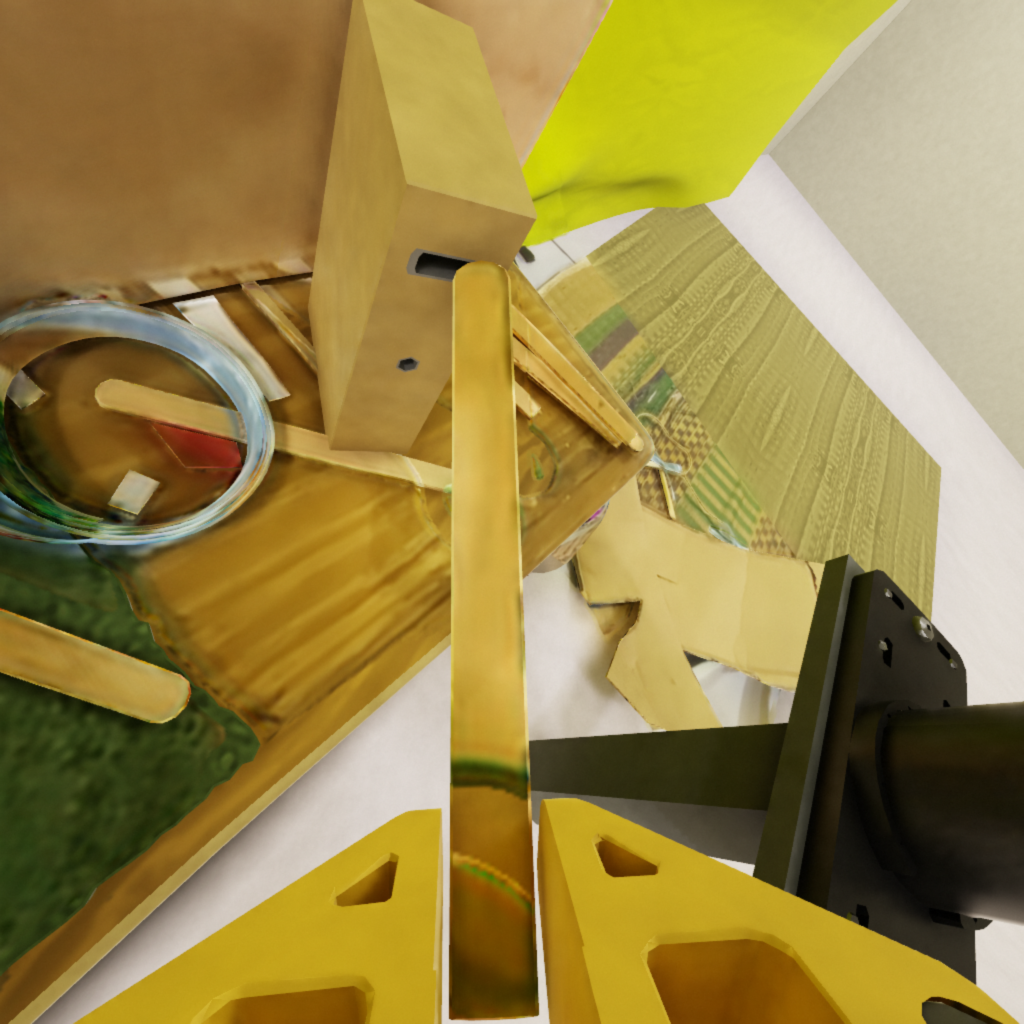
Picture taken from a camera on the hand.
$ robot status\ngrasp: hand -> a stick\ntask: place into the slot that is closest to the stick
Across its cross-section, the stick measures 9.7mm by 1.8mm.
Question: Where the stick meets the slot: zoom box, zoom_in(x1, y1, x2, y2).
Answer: zoom_in(310, 60, 680, 430)
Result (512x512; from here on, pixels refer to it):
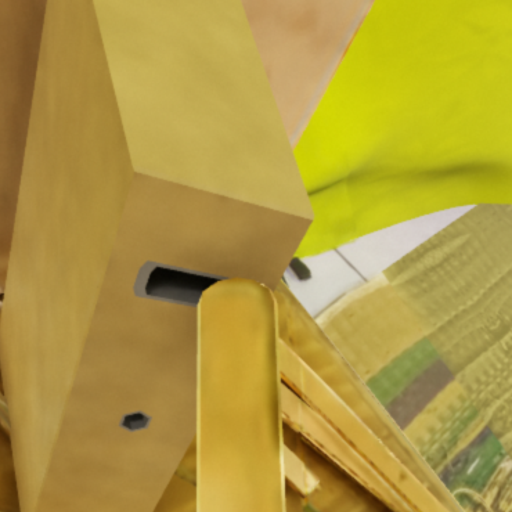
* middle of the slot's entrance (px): (191, 288)
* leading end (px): (237, 280)
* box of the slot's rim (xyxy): [143, 265, 239, 309]
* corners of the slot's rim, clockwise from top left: (153, 265), (239, 283), (226, 309), (143, 294)
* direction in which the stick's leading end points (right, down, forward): [-0.03, -0.95, 0.31]
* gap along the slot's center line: 8.4 mm
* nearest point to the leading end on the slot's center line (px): (204, 336)
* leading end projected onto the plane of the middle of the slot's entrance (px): (223, 230)
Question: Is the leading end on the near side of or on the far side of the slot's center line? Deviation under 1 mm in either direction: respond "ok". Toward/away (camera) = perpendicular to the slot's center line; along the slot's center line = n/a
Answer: near side
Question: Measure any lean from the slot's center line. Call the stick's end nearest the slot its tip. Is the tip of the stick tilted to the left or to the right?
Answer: The tip is tilted to the right.
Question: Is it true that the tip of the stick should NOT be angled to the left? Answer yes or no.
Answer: no
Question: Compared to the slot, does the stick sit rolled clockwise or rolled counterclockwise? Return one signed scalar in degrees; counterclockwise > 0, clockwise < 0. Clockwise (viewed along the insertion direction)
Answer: 26
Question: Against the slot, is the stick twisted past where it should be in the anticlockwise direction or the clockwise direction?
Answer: anticlockwise
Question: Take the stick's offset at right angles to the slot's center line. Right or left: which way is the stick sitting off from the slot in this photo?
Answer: right
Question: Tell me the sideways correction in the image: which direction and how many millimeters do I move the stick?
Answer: Left, 6.0 mm
